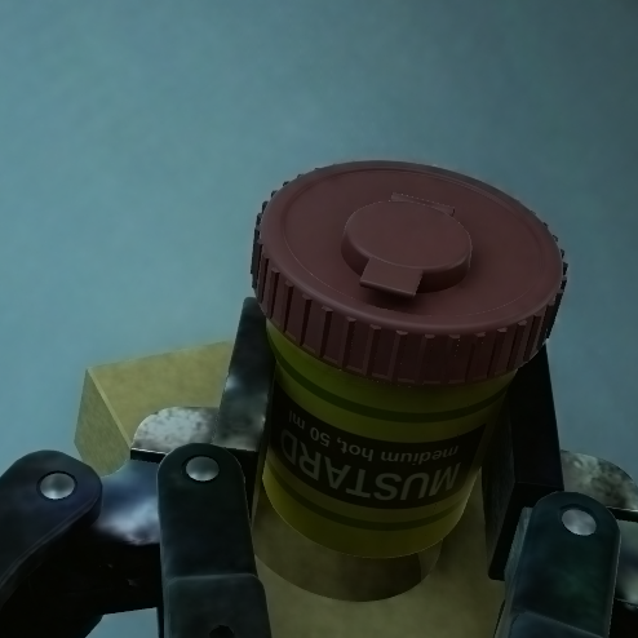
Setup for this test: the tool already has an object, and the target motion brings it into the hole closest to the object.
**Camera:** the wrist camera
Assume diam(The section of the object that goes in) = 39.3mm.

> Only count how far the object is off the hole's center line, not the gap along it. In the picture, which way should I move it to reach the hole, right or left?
left
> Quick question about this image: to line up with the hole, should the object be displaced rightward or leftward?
It should be displaced leftward.
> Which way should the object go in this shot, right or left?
It should go left.
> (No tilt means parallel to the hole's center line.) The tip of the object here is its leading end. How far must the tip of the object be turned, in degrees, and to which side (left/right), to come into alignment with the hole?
8 degrees, left
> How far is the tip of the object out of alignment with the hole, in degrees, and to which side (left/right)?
8 degrees, right
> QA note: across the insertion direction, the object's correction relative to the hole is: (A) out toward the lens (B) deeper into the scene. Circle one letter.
A
